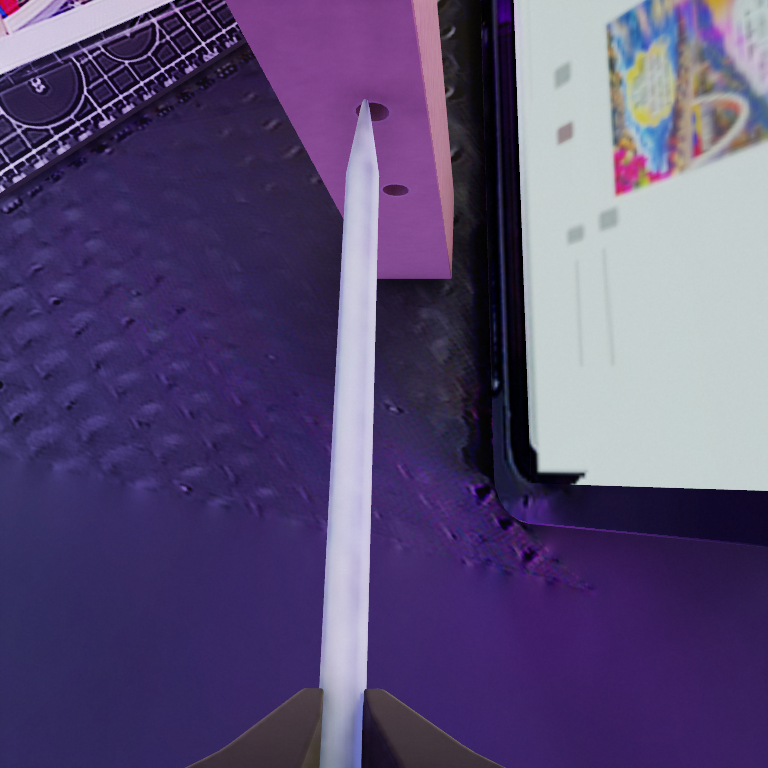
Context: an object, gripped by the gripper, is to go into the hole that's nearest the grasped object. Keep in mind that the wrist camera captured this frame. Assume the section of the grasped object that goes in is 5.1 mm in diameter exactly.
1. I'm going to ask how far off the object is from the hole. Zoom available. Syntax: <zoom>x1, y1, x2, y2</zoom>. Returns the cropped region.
<zoom>250, 10, 450, 210</zoom>
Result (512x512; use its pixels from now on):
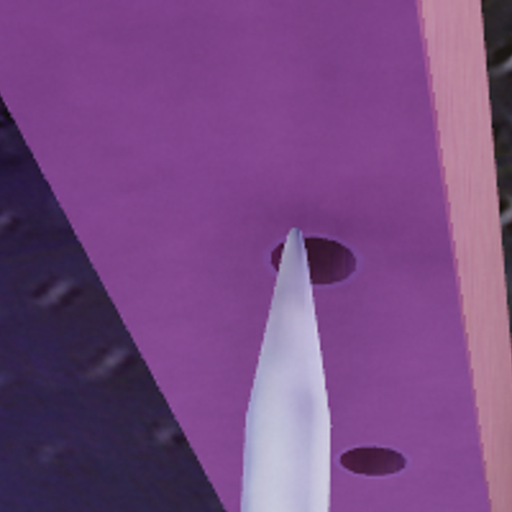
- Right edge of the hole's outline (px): (357, 264)
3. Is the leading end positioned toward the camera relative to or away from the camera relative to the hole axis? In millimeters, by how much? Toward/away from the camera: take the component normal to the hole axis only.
Toward, 7.1 mm
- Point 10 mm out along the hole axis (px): (308, 376)
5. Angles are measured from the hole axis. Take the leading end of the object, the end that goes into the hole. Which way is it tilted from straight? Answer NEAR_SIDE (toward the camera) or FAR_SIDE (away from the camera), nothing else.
FAR_SIDE
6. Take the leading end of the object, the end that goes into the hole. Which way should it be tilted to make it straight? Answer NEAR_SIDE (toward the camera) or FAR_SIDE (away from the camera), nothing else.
NEAR_SIDE
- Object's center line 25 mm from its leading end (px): (285, 495)
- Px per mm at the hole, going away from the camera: 6.7
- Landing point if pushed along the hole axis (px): (296, 210)
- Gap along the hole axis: 1.8 mm
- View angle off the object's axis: 44 deg
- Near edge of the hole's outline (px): (315, 236)
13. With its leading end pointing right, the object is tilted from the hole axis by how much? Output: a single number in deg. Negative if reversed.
-1
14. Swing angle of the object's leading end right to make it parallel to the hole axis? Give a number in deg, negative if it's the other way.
1
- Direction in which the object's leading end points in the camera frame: [0.02, -0.93, 0.38]
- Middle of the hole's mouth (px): (313, 261)
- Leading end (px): (295, 232)
